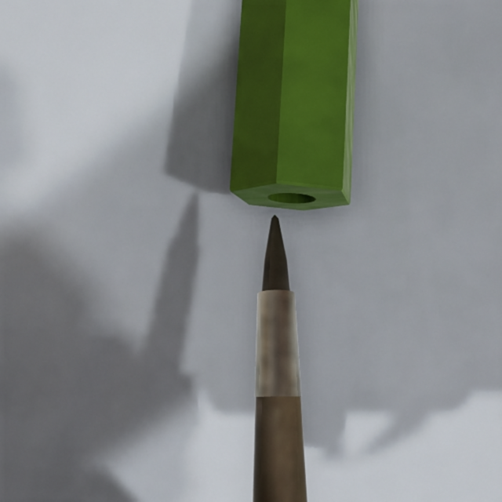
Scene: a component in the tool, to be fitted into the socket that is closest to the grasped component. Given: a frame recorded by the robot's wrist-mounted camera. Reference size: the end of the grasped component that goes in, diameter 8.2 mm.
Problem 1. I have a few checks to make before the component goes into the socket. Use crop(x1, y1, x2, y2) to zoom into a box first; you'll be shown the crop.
crop(140, 160, 360, 380)
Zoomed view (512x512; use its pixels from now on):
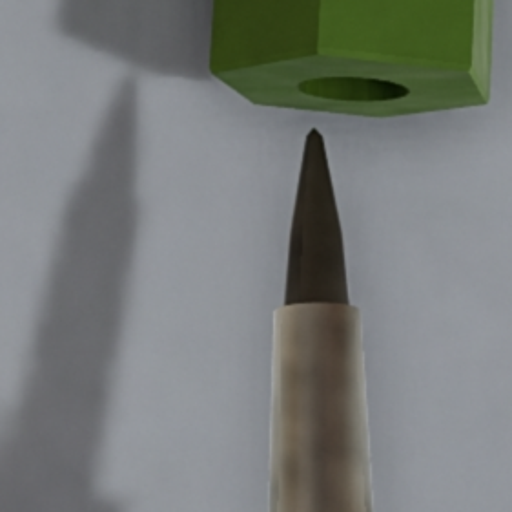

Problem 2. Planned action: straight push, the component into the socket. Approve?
Not yet. Tilt the component's rear end 4° left and 9° away from the camera, pivoting on its leading end. Shift the component 3.4 mm right and 3.5 mm away from the camera. Then push it straight in.
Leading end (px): (313, 126)
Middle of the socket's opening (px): (352, 89)
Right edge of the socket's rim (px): (409, 92)
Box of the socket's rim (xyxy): [296, 76, 409, 101]
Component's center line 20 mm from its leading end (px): (317, 348)
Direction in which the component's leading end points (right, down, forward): [-0.01, -0.96, 0.27]
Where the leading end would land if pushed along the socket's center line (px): (316, 79)
